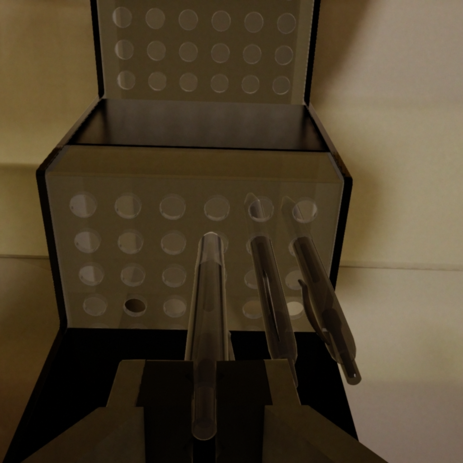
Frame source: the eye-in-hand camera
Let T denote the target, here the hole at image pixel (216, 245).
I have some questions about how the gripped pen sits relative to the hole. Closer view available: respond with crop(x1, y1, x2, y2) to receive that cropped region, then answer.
crop(150, 150, 290, 290)
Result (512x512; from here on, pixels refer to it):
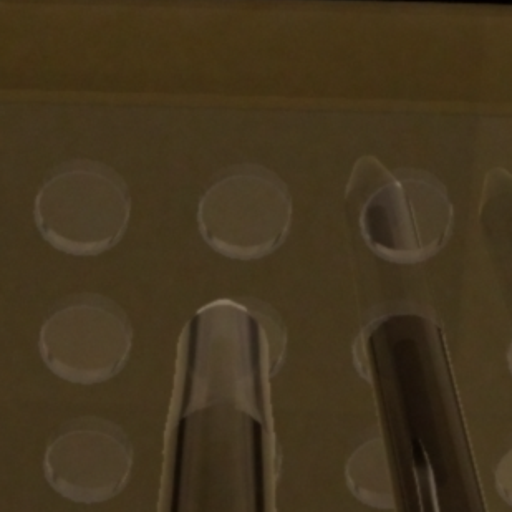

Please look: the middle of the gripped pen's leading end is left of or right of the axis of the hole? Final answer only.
left

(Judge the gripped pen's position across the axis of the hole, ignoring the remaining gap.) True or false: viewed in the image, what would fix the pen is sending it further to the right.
True

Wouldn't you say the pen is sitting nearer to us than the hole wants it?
Yes

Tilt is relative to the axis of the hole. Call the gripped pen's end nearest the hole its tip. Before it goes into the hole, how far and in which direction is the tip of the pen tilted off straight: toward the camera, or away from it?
16° away from the camera
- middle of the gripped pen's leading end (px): (224, 311)
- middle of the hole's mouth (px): (241, 348)
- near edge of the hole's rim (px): (243, 312)
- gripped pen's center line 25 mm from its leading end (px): (222, 369)
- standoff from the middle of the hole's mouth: 6.2 mm
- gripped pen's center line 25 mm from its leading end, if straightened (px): (219, 424)
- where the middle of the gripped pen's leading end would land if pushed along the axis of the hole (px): (225, 287)
